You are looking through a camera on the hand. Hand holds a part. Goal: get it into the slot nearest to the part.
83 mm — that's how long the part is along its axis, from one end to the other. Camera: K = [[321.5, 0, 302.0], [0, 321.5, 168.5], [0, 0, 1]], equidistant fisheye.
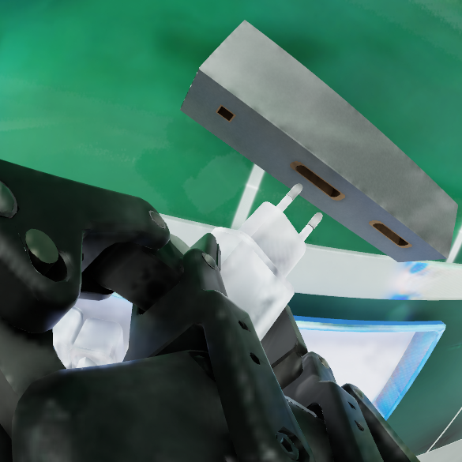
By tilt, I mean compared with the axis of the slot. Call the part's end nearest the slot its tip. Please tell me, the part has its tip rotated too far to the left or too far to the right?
Too far to the right.

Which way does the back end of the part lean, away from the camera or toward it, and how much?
Toward the camera, 5 degrees.
